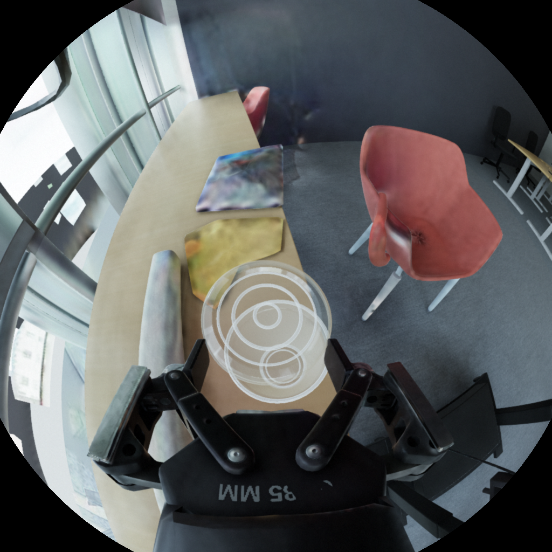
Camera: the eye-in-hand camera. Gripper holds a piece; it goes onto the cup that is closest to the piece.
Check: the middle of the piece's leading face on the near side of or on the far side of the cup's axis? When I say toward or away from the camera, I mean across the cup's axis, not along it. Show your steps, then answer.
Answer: Lower end at (266, 318), cup at (276, 348)
Gap along the axis ≈ 30.6 mm
Pushed straight on, it lands at (271, 330)
Its miss has a component of 19.0 px to the far side
Scale that way ≈ 1.12 px/mm
Offset = 19.0 / 1.12 = 17.0 mm
Final answer: Far side
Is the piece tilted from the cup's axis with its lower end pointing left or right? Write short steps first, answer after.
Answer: Lower end at (266, 318)
10 mm back along its center line: (267, 314)
If it were straight, that would be at (265, 314)
The difference has a component of 2.2 px right
At about 1.44 px/mm, that's 2.2 / 1.44 = 1.5 mm
Its top leans asin(1.5 / 10) = 9° that way, so its lower end points left
Final answer: Left
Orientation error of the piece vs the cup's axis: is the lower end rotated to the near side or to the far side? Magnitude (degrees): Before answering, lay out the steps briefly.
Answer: Lower end at (266, 318)
10 mm back along its center line: (267, 314)
If it were straight, that would be at (265, 314)
The difference has a component of 0.9 px to the near side
At about 1.33 px/mm, that's 0.9 / 1.33 = 0.7 mm
Its top leans asin(0.7 / 10) = 4° that way, so its lower end points to the far side
Final answer: 4° to the far side
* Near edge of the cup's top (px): (296, 400)
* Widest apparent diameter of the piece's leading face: 128 px
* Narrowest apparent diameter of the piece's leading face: 121 px
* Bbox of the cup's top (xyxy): [224, 299, 331, 403]
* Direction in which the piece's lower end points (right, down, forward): [-0.09, 0.50, 0.86]
